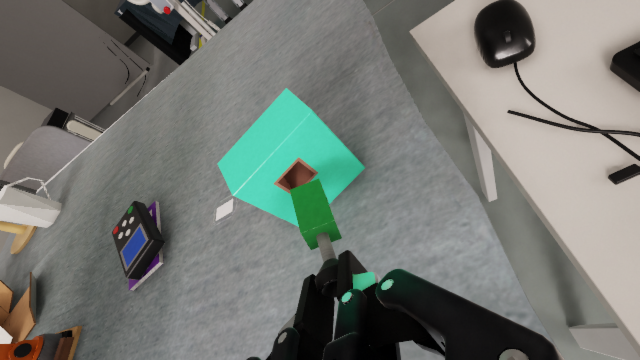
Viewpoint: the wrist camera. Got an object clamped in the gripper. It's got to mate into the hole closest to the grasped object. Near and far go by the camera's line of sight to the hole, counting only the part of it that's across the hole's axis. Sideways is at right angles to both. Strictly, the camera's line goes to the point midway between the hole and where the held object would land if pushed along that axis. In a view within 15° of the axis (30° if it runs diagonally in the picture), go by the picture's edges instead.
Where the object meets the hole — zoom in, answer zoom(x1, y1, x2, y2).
zoom(210, 130, 400, 320)
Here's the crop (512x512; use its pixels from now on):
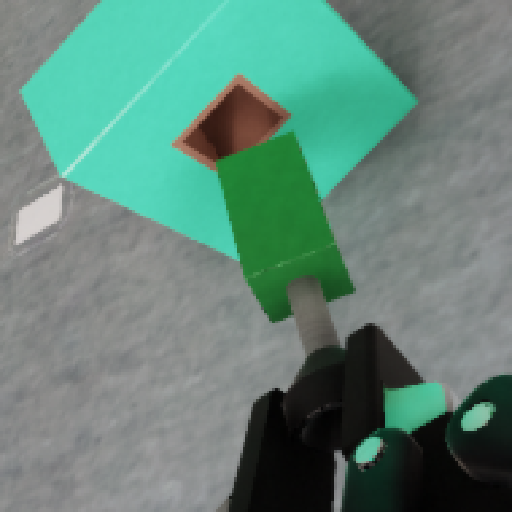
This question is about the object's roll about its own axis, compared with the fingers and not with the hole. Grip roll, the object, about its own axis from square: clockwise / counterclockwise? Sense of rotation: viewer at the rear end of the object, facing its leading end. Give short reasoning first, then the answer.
Across its leading end, its midline runs from [228, 186] to [304, 156]
Square in the fingers, that would run from [235, 193] to [298, 148]
So it's rolled about 20° clockwise
Final answer: clockwise
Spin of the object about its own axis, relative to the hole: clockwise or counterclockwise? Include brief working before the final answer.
Across its leading end, its midline runs from [228, 186] to [304, 156]
Matched to the hole, that would run from [235, 193] to [298, 148]
So it's rolled about 20° clockwise
Final answer: clockwise
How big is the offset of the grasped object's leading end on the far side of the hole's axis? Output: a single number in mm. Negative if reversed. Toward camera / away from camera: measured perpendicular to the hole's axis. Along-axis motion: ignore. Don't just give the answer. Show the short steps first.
Leading end at [266, 171], hole at [233, 129]
Gap along the axis ≈ 21.4 mm
Pushed straight in, it lands at [231, 125]
Its miss has a component of 4.4 px towards the camera
Scale that way ≈ 2.42 px/mm
Offset = 4.4 / 2.42 = 1.8 mm
Final answer: -1.8
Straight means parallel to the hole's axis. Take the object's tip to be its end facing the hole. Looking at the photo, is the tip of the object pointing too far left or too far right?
It's pointing too far right.
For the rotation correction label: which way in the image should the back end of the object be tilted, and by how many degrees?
Right, 15°
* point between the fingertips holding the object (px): [342, 394]
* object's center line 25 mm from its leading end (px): [289, 243]
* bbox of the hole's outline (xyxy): [182, 83, 282, 171]
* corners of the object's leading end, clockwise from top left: [214, 160], [293, 129], [314, 180], [241, 209]
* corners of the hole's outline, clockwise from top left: [237, 83], [282, 117], [230, 171], [182, 142]
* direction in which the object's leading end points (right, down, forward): [-0.25, -0.67, 0.70]
